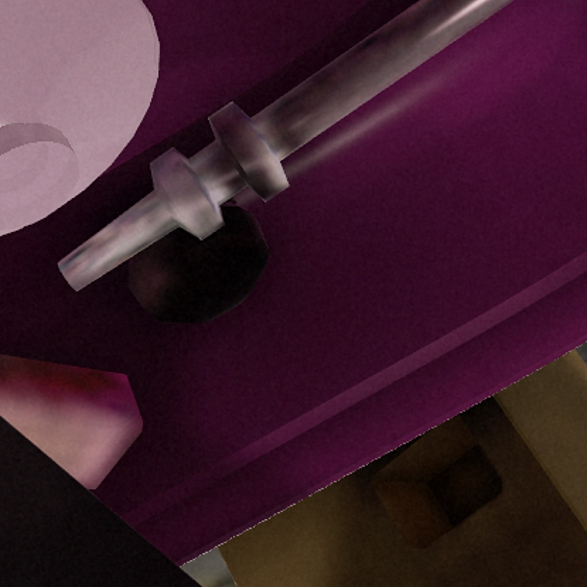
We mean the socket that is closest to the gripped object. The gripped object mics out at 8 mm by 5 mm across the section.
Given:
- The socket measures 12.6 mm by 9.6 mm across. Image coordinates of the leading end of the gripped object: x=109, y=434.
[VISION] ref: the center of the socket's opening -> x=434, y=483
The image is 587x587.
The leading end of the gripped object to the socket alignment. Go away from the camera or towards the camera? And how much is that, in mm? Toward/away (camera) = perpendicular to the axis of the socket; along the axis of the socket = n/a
Away, 2.4 mm
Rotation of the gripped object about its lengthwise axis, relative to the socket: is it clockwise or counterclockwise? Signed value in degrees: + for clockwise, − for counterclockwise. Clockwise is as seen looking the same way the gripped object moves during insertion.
-1
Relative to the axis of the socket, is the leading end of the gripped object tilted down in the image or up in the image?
Down
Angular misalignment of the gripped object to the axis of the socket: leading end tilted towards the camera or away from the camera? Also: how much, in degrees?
Towards, 14 deg
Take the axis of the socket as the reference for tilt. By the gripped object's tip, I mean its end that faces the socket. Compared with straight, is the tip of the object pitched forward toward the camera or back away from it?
The tip is pitched forward toward the camera.
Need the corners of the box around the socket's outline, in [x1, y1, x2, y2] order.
[368, 409, 507, 556]
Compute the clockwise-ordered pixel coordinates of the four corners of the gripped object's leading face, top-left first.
x=126, y=374, x=145, y=427, x=92, y=493, x=76, y=441
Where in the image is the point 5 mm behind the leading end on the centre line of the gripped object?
x=50, y=426
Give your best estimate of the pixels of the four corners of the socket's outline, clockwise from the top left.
x=368, y=479, x=455, y=409, x=507, y=487, x=414, y=556
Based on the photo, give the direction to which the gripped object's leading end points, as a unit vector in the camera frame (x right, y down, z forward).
[0.86, 0.14, 0.49]
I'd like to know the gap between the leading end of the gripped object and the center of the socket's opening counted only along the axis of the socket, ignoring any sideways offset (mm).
50.9 mm
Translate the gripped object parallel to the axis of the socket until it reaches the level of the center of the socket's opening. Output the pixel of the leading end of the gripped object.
x=457, y=463
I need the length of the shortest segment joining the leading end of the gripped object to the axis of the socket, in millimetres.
3.3 mm
